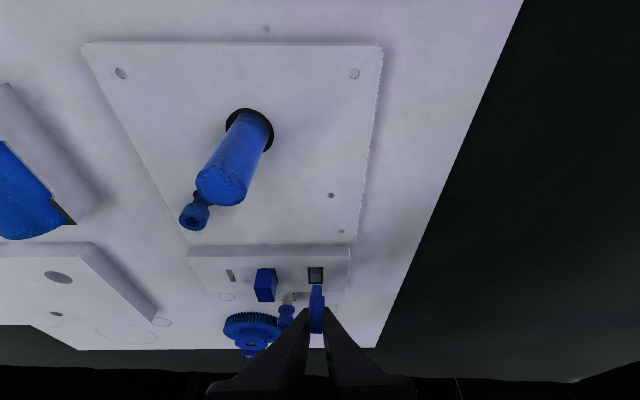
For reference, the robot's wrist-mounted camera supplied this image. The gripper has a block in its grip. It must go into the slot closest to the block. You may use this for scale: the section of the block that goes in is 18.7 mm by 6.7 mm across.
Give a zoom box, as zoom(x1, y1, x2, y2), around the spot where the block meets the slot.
zoom(260, 250, 380, 370)
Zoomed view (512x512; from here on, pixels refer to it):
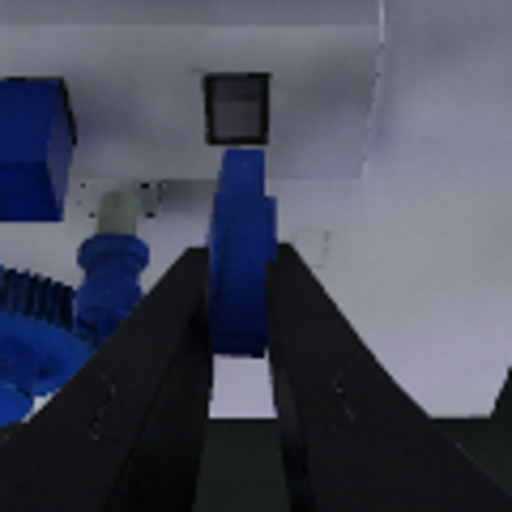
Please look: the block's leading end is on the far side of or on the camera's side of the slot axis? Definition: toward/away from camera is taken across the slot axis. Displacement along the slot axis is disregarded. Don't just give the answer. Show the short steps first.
Leading end at (237, 178), slot at (237, 111)
Gap along the axis ≈ 14.3 mm
Pushed straight in, it lands at (237, 102)
Its miss has a component of 8.8 px towards the camera
Scale that way ≈ 3.06 px/mm
Offset = 8.8 / 3.06 = 2.9 mm
Final answer: camera's side
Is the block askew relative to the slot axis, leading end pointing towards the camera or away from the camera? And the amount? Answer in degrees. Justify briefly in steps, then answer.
If it were straight, the block would be seen about 62° from end-on
It's seen about 61° from end-on
Its back end leans 62 - 61 = 1° towards the camera, so its leading end points away from the camera
Final answer: away, 1 deg
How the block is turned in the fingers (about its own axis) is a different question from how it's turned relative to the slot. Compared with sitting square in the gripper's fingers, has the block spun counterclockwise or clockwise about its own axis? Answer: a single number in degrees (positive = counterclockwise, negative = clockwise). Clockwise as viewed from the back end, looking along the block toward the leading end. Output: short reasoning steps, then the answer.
Across its leading end, its midline runs from (218, 177) to (256, 179)
Square in the fingers, that would run from (218, 179) to (257, 177)
So it's rolled about 11° clockwise
Final answer: -11
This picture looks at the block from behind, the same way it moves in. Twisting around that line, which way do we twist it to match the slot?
Counterclockwise.
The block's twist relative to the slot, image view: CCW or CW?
CW
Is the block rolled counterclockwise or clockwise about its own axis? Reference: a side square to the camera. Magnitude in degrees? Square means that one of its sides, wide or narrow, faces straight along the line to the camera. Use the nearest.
clockwise, 7 deg
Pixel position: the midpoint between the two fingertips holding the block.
(247, 260)
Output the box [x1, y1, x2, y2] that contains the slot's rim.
[212, 78, 261, 142]
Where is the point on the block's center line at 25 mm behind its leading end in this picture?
(237, 334)
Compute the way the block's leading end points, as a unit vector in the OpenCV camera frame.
[-0.01, -0.64, 0.77]
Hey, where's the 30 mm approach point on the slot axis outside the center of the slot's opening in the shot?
(236, 280)
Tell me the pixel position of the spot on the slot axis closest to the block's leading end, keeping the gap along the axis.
(236, 186)
